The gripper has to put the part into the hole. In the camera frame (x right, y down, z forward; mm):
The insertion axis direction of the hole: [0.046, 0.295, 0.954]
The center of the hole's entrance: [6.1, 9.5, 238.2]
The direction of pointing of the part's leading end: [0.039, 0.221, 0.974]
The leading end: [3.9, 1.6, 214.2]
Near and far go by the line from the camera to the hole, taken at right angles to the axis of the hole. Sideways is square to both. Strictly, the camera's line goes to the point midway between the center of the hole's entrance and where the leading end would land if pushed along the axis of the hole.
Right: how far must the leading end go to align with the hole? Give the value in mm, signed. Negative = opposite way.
0.9
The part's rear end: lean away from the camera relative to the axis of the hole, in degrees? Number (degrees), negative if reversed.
-4
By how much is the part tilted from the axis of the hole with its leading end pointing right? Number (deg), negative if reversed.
0
